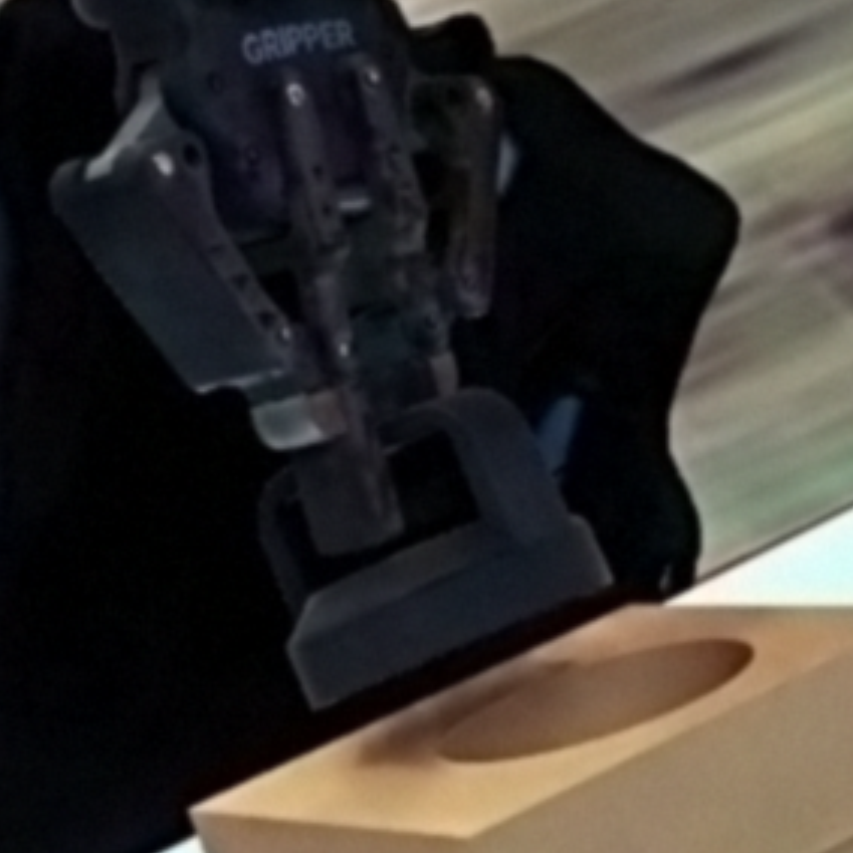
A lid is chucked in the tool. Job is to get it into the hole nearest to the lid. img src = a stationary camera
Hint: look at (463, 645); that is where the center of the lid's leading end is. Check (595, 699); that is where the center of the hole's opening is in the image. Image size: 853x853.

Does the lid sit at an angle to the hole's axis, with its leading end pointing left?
no
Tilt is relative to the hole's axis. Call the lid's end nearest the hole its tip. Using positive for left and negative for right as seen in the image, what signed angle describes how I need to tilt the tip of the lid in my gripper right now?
5°
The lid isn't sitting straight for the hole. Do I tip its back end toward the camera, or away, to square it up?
Toward
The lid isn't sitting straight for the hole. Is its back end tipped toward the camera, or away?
Away
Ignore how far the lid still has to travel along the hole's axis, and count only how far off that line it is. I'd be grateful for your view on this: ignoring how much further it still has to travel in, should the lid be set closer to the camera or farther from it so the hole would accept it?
closer
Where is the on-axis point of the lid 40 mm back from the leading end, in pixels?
(394, 486)
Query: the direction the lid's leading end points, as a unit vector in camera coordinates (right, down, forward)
[0.39, 0.92, 0.08]
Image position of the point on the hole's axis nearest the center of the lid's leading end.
(571, 625)
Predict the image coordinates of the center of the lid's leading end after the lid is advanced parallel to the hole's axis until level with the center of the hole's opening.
(488, 718)
